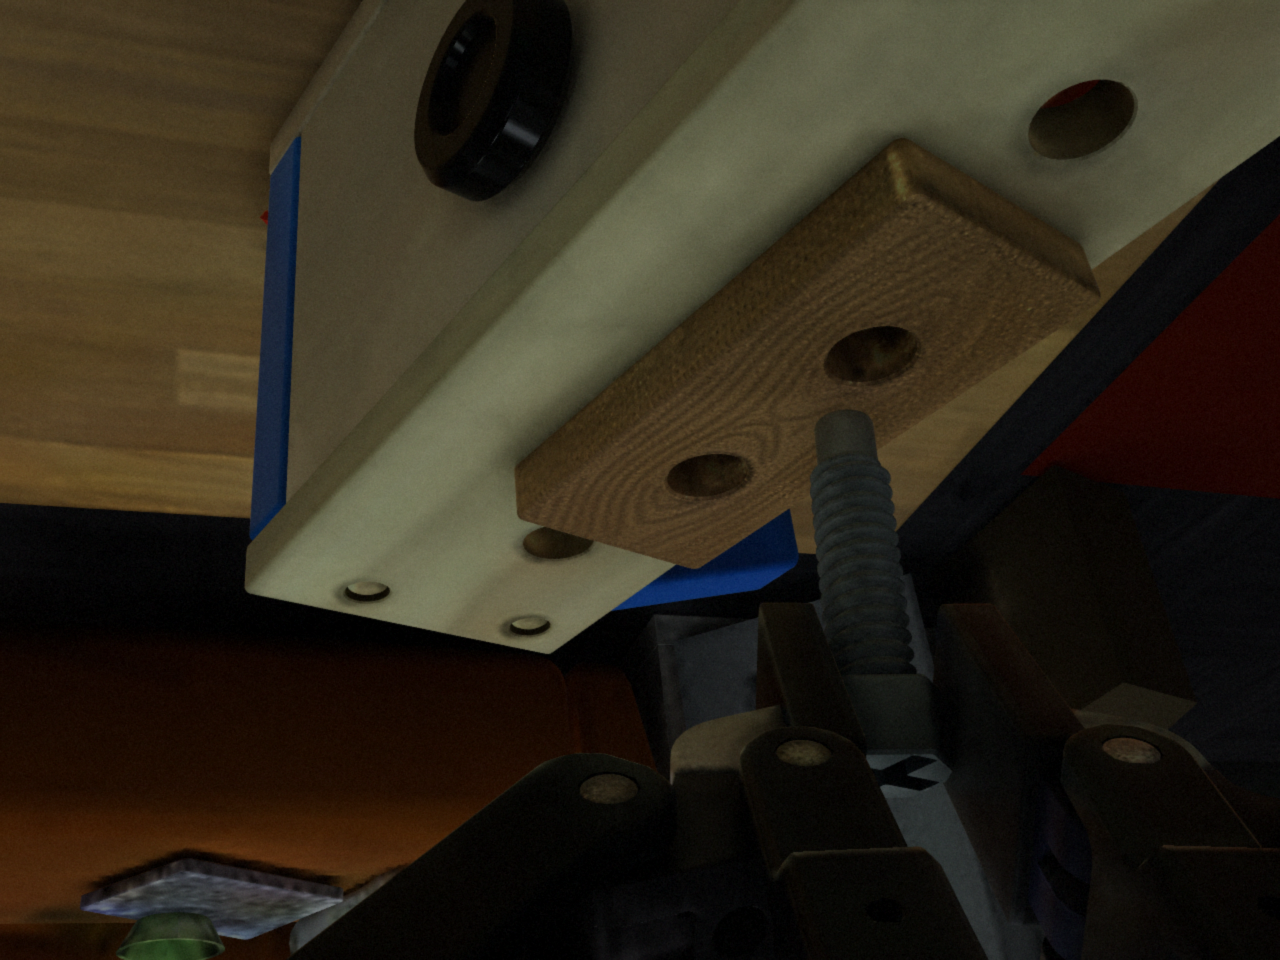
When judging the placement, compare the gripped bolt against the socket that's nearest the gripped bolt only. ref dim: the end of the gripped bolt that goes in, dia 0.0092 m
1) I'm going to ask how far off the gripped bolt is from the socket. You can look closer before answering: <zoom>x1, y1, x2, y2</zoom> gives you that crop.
<zoom>640, 220, 1050, 630</zoom>
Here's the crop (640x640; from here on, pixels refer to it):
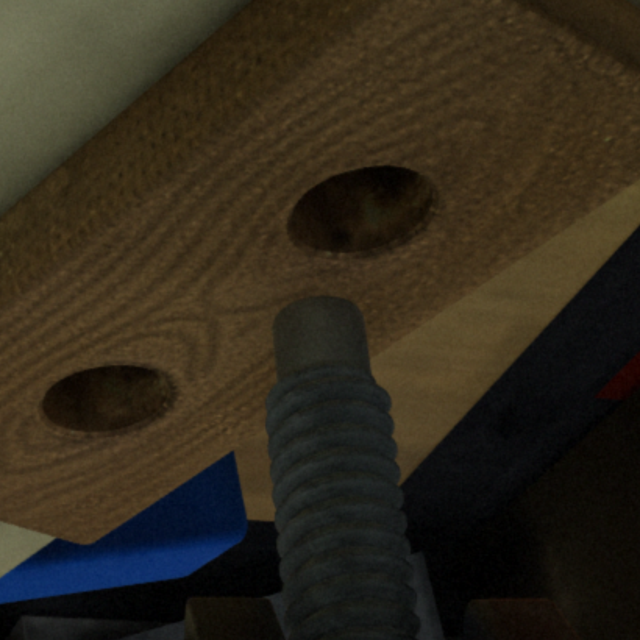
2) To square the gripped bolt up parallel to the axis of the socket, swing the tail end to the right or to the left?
Right
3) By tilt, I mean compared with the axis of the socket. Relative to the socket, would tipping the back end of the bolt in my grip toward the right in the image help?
Yes
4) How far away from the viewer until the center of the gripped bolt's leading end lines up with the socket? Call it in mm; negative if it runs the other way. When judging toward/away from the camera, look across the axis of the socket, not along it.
-3.3
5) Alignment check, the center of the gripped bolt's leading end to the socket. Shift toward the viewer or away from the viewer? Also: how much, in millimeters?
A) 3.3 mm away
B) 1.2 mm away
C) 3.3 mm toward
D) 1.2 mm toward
C
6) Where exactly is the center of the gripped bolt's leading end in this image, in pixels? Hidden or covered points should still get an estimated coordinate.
[317, 318]
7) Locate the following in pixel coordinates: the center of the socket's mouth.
[362, 214]
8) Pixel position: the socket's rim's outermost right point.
[434, 196]
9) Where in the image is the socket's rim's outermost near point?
[353, 172]
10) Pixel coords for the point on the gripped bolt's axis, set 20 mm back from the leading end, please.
[338, 509]
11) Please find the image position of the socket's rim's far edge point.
[371, 253]
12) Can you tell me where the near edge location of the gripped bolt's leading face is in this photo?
[310, 293]
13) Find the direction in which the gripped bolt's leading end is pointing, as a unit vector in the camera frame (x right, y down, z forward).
[-0.01, -0.85, 0.53]
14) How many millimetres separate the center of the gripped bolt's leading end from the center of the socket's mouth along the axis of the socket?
7.8 mm
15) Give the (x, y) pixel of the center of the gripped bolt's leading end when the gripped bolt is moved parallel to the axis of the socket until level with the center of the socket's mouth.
[301, 250]
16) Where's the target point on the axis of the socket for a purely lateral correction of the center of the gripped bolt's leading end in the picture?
[380, 283]
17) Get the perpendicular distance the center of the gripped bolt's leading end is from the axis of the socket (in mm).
7.1
